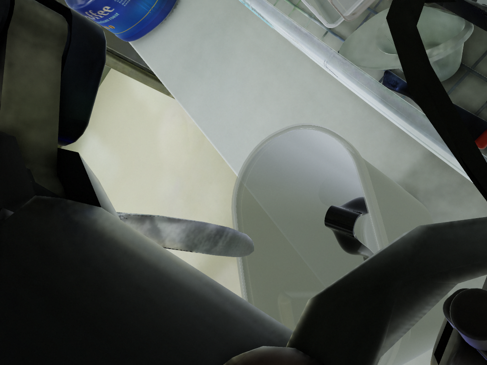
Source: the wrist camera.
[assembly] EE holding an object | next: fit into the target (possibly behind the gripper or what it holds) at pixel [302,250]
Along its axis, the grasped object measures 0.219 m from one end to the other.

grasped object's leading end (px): (253,250)
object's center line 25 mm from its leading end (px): (225,246)
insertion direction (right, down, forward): [0.60, 0.21, 0.77]
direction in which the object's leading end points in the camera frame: [0.66, 0.21, 0.72]
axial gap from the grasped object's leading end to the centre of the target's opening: 12.3 mm
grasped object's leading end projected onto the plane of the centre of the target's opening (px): (264,251)
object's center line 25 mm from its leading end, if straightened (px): (228,246)
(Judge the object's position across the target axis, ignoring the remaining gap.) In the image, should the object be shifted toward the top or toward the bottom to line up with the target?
Toward the top
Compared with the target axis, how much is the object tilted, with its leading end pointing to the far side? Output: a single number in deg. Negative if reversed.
-5
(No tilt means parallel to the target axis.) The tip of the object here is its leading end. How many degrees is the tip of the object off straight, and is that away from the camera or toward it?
5°, toward the camera
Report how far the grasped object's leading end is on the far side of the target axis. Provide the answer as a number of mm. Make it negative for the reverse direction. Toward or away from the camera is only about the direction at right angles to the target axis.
+27.7
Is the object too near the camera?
No
